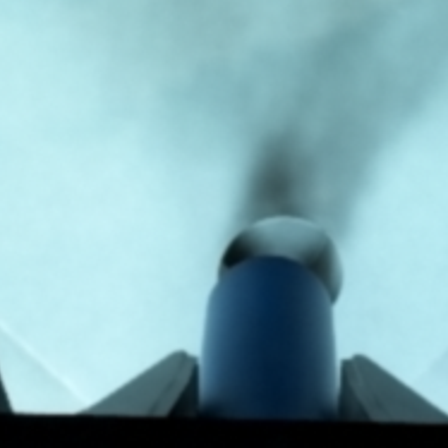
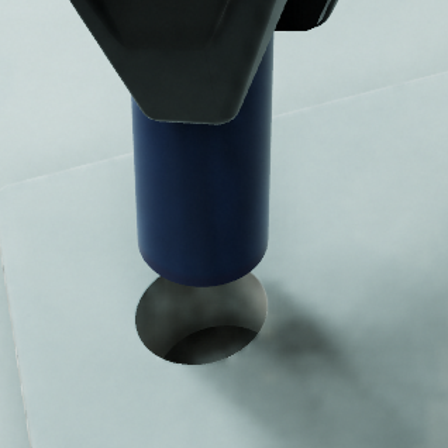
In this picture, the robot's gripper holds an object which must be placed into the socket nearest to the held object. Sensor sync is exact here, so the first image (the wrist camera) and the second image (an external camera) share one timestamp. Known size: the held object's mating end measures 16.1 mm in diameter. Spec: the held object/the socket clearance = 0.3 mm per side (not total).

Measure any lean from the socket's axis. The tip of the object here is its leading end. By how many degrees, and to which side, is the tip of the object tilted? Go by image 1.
5° to the right
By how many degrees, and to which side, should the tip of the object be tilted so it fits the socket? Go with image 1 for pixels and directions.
5° to the left
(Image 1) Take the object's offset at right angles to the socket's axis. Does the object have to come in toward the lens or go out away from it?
out
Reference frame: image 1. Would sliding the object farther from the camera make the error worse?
No
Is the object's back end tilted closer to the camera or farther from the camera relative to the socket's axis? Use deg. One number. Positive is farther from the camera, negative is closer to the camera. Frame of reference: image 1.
-8
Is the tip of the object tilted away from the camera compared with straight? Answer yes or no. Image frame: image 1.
yes
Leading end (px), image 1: [269, 316]
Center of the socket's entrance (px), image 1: [281, 276]
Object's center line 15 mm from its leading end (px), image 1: [268, 370]
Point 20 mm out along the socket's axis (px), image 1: [299, 360]
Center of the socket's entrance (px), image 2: [201, 310]
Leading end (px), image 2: [202, 240]
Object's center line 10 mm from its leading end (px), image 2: [202, 183]
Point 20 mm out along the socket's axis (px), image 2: [172, 206]
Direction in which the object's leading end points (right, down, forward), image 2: [0.04, 0.65, 0.76]
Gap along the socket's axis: 11.1 mm
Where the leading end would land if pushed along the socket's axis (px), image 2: [217, 297]
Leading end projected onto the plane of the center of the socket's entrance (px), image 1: [260, 272]
